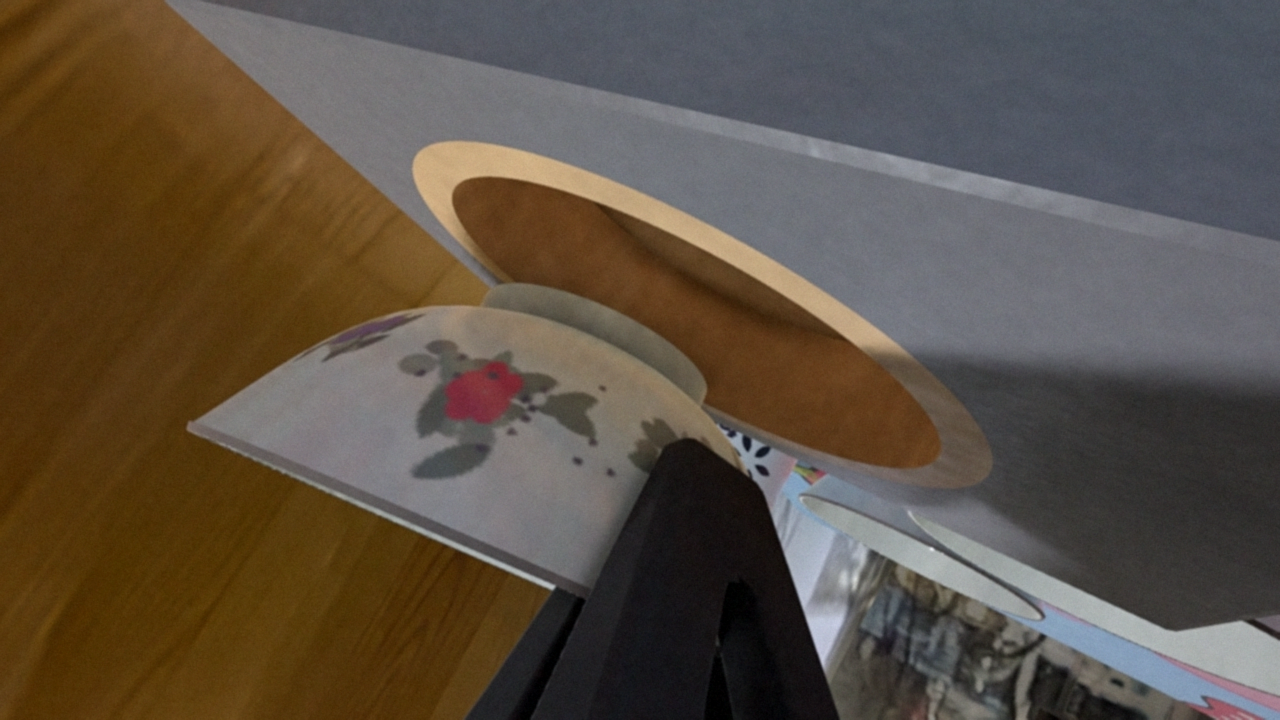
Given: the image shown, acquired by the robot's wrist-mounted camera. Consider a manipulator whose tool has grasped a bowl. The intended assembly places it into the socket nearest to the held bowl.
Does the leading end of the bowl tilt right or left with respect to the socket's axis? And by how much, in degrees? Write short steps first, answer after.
Leading end at (594,350)
30 mm back along its center line: (516,519)
If it were straight, that would be at (501,511)
The difference has a component of 18.7 px right
At about 6.41 px/mm, that's 18.7 / 6.41 = 2.9 mm
Its back end leans asin(2.9 / 30) = 6° that way, so its leading end points left
=> Left, 6°

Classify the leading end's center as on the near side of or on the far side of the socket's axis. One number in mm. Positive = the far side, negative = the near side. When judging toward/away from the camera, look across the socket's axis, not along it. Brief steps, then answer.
Leading end at (594,350), socket at (681,341)
Gap along the axis ≈ 5.8 mm
Pushed straight in, it lands at (611,321)
Its miss has a component of 16.6 px to the far side
Scale that way ≈ 1.36 px/mm
Offset = 16.6 / 1.36 = 12.2 mm
=> 12.2

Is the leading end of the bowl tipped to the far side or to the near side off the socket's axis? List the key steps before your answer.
If it were straight, the bowl would be seen about 81° from end-on
It's seen about 71° from end-on
Its back end leans 81 - 71 = 10° to the near side, so its leading end points to the far side
=> Far side

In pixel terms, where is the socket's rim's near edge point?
(744,271)

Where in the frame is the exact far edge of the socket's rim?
(651,374)

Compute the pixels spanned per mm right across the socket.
6.6

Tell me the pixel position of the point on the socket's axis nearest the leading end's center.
(663,374)
